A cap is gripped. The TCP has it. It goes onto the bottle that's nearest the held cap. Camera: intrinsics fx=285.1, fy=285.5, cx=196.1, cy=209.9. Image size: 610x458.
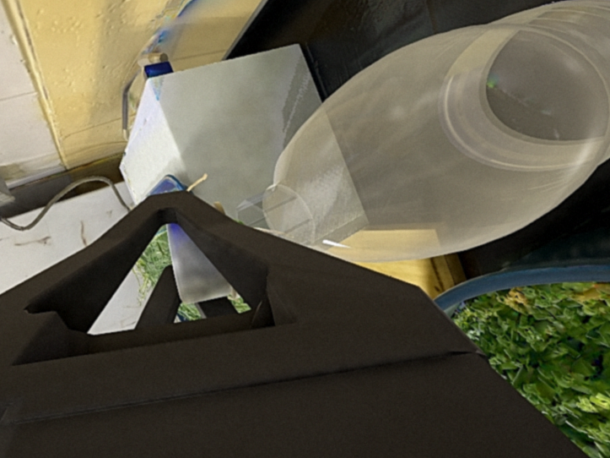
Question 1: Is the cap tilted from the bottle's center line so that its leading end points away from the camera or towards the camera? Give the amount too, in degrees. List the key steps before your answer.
If it were straight, the cap would be seen about 67° from end-on
It's seen about 82° from end-on
Its rear end leans 82 - 67 = 15° away from the camera, so its leading end points towards the camera
=> Towards, 15°
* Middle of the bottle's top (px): [256, 233]
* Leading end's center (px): [227, 248]
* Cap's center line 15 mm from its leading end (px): [183, 257]
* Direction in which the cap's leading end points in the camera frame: [0.98, -0.19, 0.06]
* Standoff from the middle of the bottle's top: 12.7 mm
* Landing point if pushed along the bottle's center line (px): [256, 234]
